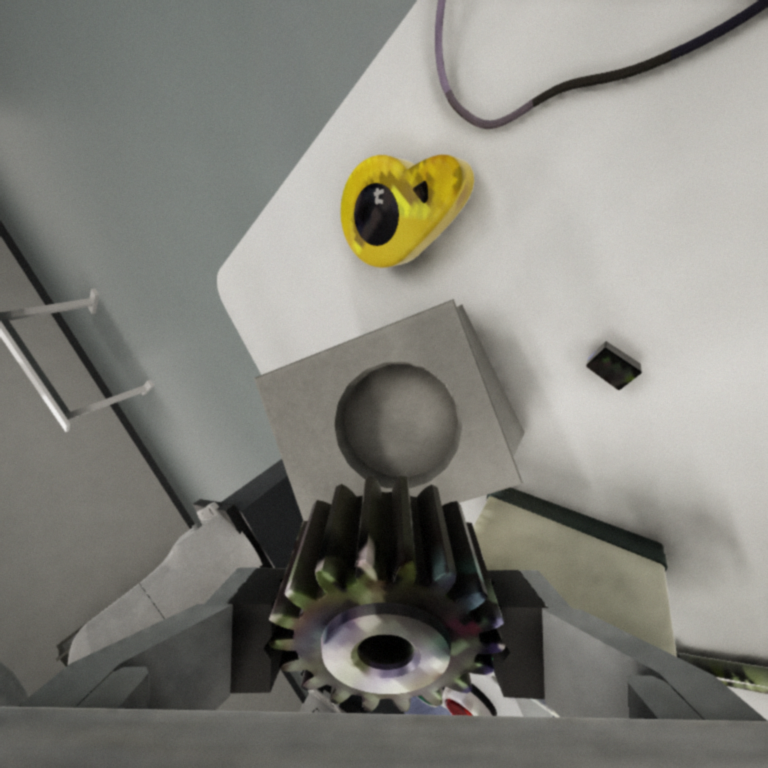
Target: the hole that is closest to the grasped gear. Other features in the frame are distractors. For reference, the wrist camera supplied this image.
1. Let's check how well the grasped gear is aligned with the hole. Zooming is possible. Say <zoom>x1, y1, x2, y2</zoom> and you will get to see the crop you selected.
<zoom>160, 290, 600, 730</zoom>
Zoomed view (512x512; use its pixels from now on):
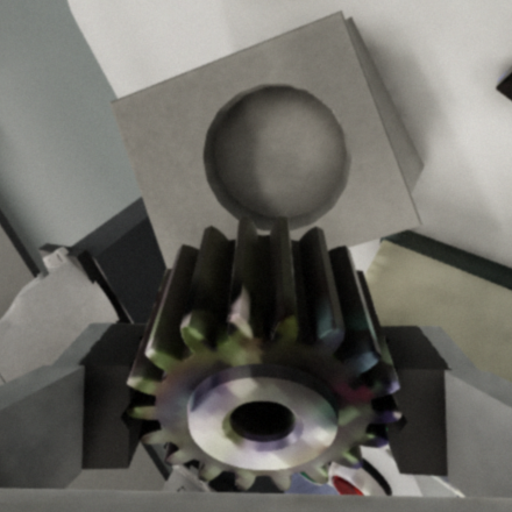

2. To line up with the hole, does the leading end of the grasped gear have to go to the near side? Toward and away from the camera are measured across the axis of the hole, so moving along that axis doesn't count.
yes

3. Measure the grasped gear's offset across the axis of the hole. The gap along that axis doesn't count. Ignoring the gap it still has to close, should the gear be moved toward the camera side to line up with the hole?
Yes

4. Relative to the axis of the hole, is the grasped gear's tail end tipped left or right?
right

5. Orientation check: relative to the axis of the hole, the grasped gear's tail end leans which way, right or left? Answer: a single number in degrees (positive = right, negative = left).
13

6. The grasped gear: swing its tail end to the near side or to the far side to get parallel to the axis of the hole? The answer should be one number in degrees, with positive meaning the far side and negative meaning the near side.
-17

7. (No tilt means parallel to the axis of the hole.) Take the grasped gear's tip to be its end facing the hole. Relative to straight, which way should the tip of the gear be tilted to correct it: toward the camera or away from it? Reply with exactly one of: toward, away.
away

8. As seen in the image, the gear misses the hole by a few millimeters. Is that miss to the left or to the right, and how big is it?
To the right, 10.6 mm
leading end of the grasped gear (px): (264, 298)
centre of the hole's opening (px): (275, 157)
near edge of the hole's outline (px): (299, 87)
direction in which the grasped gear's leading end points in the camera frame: [0.02, -0.35, 0.94]

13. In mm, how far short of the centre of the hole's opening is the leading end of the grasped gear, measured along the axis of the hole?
Can't tell exactly when looking along the axis: probably 37 to 50 mm. A look from the side would settle it.
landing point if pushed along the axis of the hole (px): (277, 240)
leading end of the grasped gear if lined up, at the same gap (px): (260, 180)
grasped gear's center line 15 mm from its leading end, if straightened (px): (254, 337)
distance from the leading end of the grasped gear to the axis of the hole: 29.3 mm
